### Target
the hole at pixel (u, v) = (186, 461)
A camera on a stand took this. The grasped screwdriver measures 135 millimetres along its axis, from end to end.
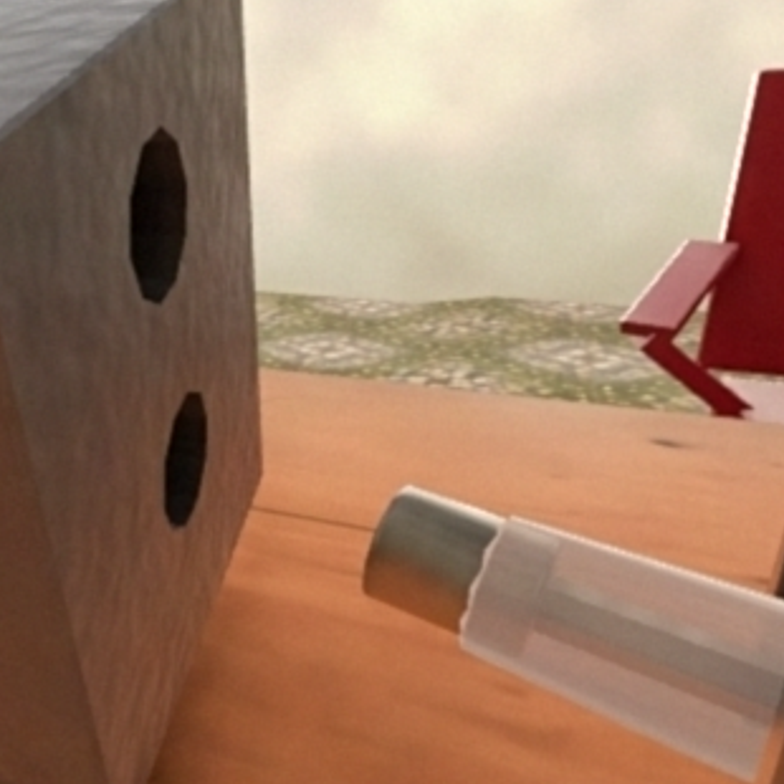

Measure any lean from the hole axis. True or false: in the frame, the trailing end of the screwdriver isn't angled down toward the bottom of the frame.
False

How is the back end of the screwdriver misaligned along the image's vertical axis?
Tilted down

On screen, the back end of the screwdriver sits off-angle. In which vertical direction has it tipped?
Down

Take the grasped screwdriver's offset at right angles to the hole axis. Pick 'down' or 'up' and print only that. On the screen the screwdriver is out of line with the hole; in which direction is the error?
down

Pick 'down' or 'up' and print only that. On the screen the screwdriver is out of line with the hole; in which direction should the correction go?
up

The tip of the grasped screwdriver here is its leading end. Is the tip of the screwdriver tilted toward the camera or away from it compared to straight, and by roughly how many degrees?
Away from the camera, 9°

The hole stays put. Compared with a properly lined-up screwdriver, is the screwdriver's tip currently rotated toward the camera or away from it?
The tip is rotated 9° away from the camera.

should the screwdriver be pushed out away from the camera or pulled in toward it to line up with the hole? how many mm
pushed out away from the camera, 9 mm

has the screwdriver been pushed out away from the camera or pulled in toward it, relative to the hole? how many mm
pulled in toward the camera, 9 mm
